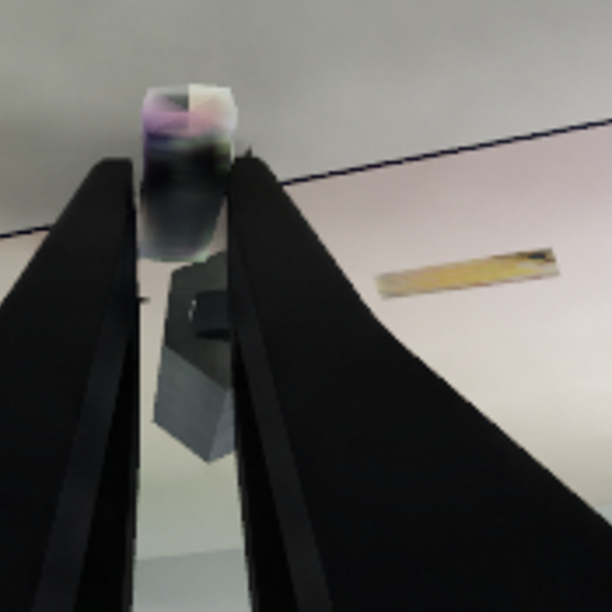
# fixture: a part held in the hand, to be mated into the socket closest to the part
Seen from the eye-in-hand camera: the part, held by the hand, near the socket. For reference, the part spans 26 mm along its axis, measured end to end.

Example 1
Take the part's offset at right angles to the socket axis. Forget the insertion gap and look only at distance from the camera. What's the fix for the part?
Move it toward the camera.
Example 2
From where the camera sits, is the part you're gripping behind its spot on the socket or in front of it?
Behind
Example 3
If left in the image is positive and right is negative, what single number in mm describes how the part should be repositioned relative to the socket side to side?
-7 mm
